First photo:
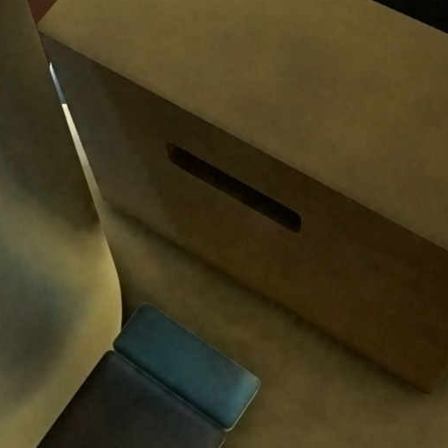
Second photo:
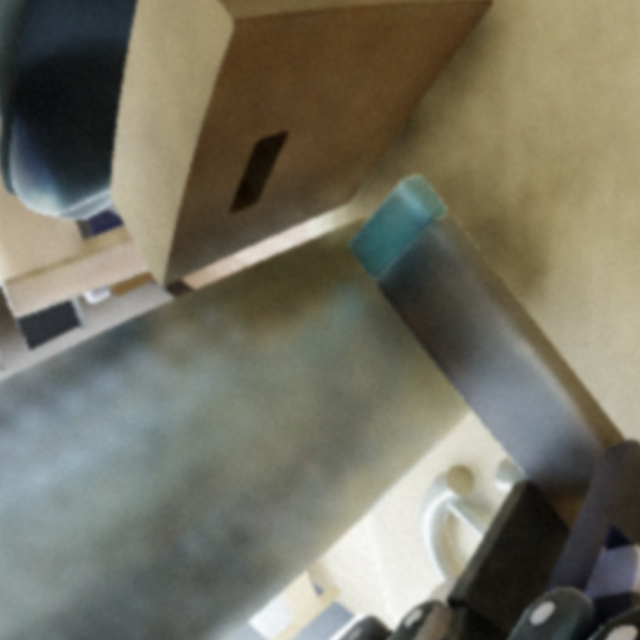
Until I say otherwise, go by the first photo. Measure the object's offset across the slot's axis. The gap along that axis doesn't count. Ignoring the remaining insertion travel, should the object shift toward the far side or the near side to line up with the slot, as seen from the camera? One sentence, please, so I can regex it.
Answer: It should shift toward the near side.

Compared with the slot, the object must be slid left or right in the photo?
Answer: Left
